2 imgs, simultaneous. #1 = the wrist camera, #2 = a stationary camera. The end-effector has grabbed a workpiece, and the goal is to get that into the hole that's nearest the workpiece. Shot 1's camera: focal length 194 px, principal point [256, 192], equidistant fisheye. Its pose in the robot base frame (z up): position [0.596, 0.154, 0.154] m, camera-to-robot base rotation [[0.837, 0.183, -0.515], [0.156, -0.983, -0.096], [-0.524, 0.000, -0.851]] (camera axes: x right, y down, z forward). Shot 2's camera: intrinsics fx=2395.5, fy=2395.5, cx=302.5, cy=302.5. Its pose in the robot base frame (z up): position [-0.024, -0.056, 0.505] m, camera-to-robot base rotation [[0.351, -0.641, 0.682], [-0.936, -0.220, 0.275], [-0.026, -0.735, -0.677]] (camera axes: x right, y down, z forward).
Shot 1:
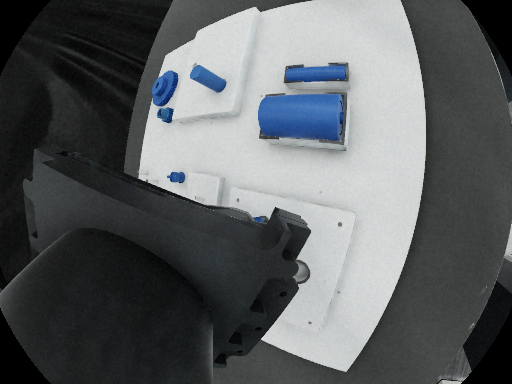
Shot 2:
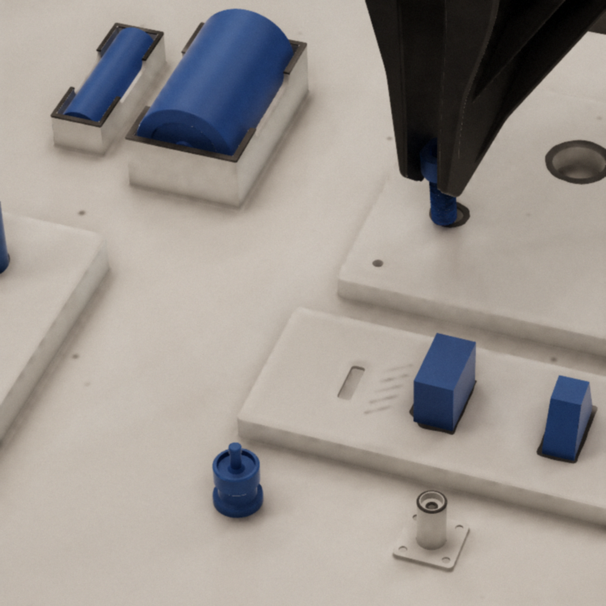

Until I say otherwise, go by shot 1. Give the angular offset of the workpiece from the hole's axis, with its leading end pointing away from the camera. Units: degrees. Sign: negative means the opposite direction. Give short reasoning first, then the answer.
Leading end at [258, 221]
10 mm back along its center line: [251, 222]
If it were straight, that would be at [252, 223]
The difference has a component of 0.6 px away from the camera
At about 1.05 px/mm, that's 0.6 / 1.05 = 0.6 mm
Its tail end leans asin(0.6 / 10) = 3° that way, so its leading end points toward the camera
Answer: -3
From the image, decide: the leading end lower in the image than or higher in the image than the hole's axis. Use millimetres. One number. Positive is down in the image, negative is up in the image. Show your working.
Leading end at [258, 221], hole at [263, 223]
Gap along the axis ≈ 1.1 mm
Pushed straight in, it lands at [259, 221]
Its miss has a component of 2.6 px up in the image
Scale that way ≈ 1.19 px/mm
Offset = 2.6 / 1.19 = 2.2 mm
Answer: -2.2
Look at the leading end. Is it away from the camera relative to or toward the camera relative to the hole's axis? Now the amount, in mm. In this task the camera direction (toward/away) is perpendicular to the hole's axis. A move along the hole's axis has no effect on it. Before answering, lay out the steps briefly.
Shot 1: leading end at [258, 221], hole at [263, 223]
Shot 2: leading end at [444, 218], hole at [449, 214]
Let g be the gap along the axis, d the offset away from shot 1's camera, and s the offset downward in shot 1
s ≈ -2.2 mm
In shot 1 it looks 3.0 mm out along the axis: 0.51 g + 0.86 d + 0.01 s = 3.0
In shot 2 it looks -1.3 mm out along the axis: 0.76 g - 0.64 d + 0.12 s = -1.3
Solving: g = 1.1 mm, d = 2.9 mm
Answer: Away, 2.9 mm
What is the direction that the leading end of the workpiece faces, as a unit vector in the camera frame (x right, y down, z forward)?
[0.59, 0.05, 0.81]
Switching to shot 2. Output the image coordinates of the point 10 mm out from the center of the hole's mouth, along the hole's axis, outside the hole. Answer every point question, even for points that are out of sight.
[450, 189]
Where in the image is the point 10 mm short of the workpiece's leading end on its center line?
[442, 195]
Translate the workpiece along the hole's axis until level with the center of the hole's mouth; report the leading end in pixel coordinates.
[444, 220]
